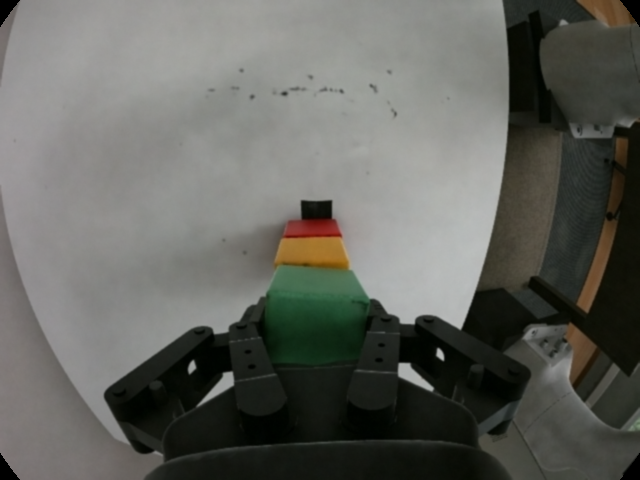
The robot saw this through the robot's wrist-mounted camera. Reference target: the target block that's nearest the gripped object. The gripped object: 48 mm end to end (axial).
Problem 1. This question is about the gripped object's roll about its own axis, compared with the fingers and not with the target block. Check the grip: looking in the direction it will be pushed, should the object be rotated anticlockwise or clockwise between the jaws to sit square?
It should be rotated anticlockwise between the jaws.
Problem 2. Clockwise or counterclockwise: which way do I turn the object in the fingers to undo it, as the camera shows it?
counterclockwise
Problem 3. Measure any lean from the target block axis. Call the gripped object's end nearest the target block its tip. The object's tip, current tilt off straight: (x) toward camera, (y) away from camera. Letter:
y
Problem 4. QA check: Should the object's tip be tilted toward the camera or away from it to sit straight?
The tip should be tilted 10° toward the camera.
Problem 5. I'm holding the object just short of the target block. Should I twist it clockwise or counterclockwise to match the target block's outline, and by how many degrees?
Counterclockwise, 6 degrees.
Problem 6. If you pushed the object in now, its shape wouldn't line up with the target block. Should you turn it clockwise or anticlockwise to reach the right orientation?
Turn it anticlockwise.
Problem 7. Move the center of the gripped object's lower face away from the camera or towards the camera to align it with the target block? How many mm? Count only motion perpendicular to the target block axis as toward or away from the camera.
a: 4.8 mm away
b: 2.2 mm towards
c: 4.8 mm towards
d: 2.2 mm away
b
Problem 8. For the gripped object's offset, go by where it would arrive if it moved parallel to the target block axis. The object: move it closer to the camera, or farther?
Closer
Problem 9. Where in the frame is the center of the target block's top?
x=312, y=295
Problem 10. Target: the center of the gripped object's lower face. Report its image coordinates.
x=313, y=302
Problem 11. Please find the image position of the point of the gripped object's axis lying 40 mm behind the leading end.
x=314, y=333
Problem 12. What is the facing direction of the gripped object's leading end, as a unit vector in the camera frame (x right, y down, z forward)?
[-0.04, -0.17, 0.98]
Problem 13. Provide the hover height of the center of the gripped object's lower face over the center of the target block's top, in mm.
5.4 mm
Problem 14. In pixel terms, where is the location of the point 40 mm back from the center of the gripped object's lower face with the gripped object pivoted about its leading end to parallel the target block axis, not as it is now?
x=314, y=344
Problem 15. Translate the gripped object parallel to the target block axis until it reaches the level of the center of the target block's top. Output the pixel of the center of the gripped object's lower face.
x=312, y=297
